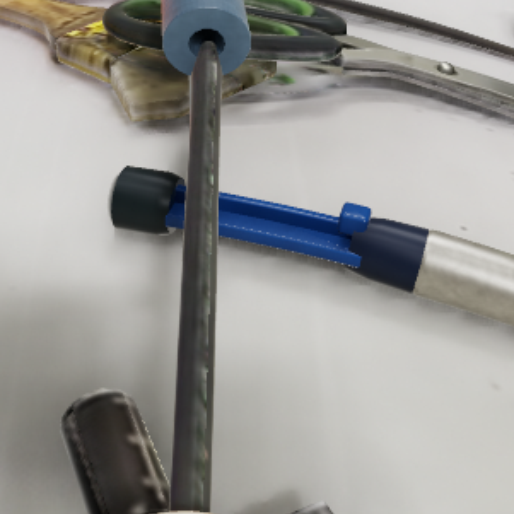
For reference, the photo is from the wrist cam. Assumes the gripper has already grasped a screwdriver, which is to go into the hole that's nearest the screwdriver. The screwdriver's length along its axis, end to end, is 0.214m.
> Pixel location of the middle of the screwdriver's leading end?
(208, 46)
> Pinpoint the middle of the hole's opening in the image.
(206, 43)
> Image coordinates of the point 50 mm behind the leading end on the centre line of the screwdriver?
(201, 181)
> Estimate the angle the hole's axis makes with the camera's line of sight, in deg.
26°
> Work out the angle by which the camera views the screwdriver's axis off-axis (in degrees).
32°
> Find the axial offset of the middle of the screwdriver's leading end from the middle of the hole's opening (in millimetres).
2.3 mm
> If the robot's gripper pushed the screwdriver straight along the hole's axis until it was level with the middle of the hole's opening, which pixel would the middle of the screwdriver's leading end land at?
(207, 42)
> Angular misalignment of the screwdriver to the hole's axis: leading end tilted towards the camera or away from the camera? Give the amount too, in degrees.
towards, 5°
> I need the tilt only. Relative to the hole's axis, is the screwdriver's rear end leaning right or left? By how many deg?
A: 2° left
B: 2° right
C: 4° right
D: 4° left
D
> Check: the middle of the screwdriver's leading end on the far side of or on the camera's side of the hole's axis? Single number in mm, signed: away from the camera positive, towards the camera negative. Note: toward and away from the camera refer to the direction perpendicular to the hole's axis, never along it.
-0.4
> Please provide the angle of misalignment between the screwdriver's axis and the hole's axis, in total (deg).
7°
